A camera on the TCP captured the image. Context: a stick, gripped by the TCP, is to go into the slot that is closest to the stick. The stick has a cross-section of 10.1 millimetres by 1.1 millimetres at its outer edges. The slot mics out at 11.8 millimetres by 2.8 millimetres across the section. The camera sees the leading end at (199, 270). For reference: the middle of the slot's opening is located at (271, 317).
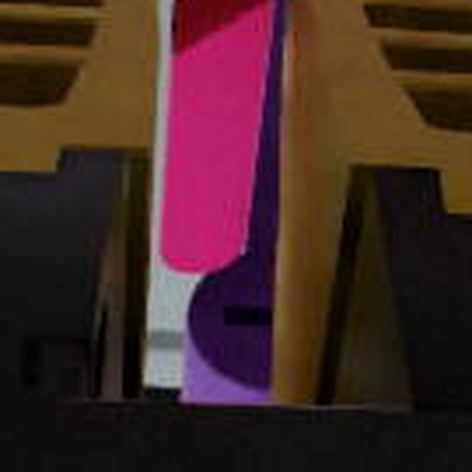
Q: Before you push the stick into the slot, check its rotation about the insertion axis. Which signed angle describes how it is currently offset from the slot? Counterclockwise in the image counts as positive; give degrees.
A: +12°
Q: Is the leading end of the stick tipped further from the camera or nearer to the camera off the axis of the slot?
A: nearer
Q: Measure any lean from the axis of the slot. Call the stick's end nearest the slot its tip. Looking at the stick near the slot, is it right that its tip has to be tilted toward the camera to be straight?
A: No
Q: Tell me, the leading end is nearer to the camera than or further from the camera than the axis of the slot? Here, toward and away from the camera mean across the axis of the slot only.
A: nearer
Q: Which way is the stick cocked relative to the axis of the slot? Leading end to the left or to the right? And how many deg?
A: left, 1°
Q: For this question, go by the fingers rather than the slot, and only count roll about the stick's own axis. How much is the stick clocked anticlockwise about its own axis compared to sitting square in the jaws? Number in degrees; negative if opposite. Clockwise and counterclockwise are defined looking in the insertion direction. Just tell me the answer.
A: 12
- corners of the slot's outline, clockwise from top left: (224, 305), (318, 310), (319, 329), (223, 324)
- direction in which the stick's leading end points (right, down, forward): [-0.08, 0.80, 0.59]
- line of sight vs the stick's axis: 39°
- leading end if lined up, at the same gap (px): (280, 252)
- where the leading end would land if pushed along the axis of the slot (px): (194, 335)
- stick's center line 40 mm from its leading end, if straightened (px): (218, 16)
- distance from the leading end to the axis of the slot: 9.9 mm
